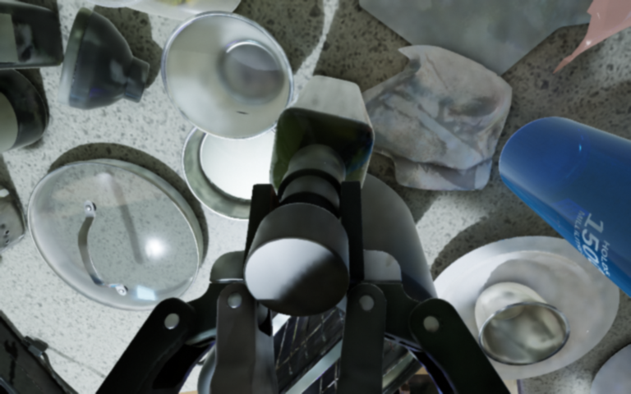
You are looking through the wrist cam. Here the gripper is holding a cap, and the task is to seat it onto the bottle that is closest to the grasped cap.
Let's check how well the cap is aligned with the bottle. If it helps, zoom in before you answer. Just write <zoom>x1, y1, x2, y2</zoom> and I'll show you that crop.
<zoom>210, 150, 410, 350</zoom>
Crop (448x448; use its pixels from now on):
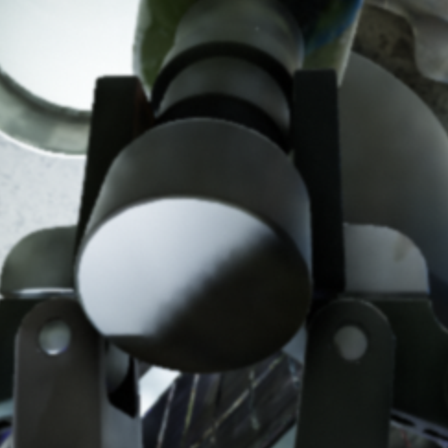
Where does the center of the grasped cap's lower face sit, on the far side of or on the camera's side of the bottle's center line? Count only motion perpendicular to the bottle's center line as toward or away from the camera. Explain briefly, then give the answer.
Leading end at [206, 202], bottle at [216, 159]
Gap along the axis ≈ 19.7 mm
Pushed straight on, it lands at [219, 141]
Its miss has a component of 17.8 px towards the camera
Scale that way ≈ 5.13 px/mm
Offset = 17.8 / 5.13 = 3.5 mm
So: camera's side
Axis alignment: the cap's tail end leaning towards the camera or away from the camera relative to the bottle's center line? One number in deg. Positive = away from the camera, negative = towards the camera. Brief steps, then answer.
If it were straight, the cap would be seen about 32° from end-on
It's seen about 37° from end-on
Its tail end leans 37 - 32 = 5° away from the camera, so its leading end points towards the camera
So: 5
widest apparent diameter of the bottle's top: 143 px
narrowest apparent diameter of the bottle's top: 124 px
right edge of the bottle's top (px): [286, 173]
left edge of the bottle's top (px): [145, 144]
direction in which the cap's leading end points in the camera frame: [0.07, -0.49, 0.87]
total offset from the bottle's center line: 3.5 mm
